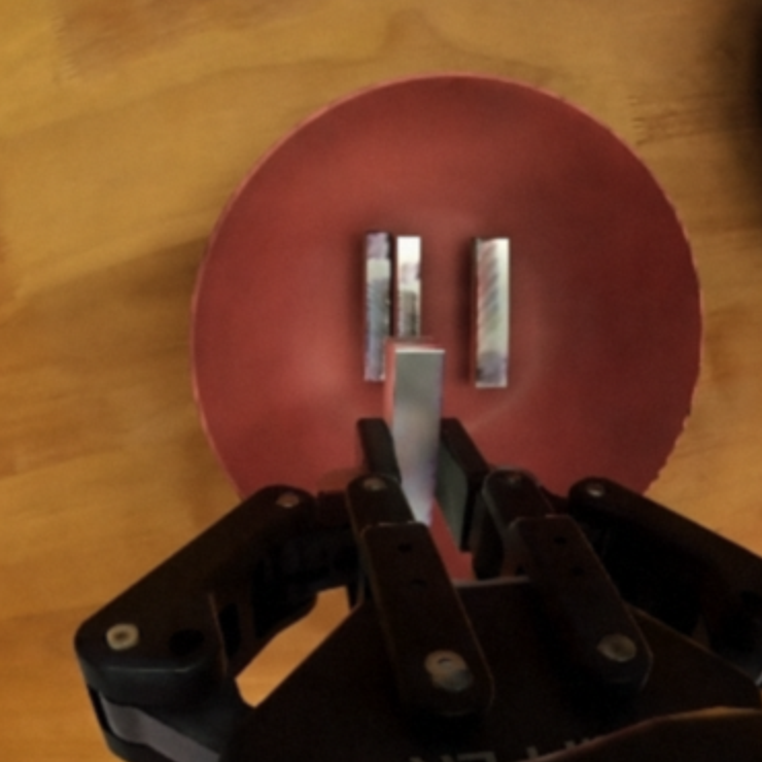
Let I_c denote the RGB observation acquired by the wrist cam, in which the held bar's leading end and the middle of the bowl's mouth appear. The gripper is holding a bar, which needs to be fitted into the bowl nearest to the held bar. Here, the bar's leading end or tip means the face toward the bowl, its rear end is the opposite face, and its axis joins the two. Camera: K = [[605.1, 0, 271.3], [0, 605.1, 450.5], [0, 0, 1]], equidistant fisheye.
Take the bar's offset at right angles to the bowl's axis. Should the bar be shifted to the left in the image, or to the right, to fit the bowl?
It should be shifted to the right.
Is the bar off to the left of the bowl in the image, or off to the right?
It's off to the left.
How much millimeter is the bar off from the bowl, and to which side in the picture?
22 mm to the left
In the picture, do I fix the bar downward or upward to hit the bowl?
Fix it upward in the picture.
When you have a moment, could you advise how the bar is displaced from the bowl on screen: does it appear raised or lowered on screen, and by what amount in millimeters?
Lowered, 21 mm
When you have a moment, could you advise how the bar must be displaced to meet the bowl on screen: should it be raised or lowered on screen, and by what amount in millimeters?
Raised, 21 mm
